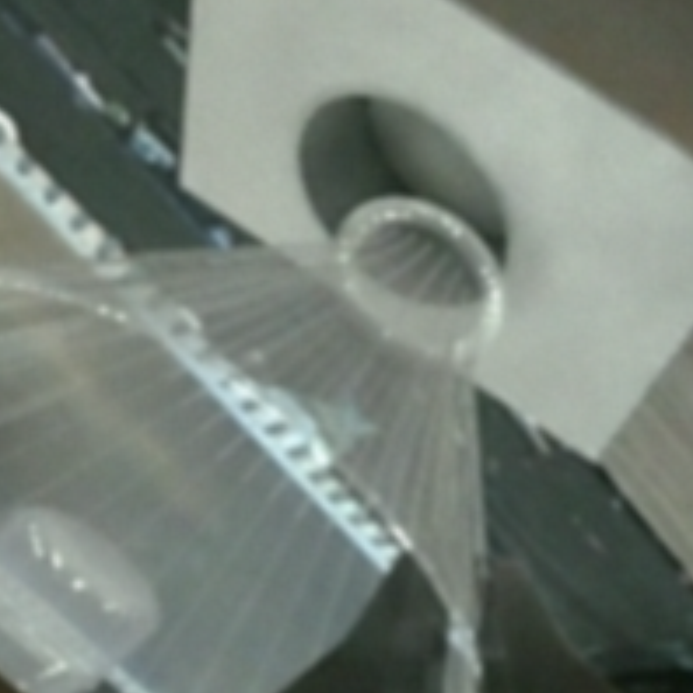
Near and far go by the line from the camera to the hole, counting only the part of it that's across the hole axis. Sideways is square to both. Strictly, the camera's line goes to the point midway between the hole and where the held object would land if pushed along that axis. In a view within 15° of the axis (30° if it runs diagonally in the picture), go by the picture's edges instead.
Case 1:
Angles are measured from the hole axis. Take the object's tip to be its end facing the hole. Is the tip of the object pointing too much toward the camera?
No
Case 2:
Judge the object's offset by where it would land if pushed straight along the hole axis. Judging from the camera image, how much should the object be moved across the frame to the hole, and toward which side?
12 mm toward the left
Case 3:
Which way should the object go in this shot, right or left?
It should go left.
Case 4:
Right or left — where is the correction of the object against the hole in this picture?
Left
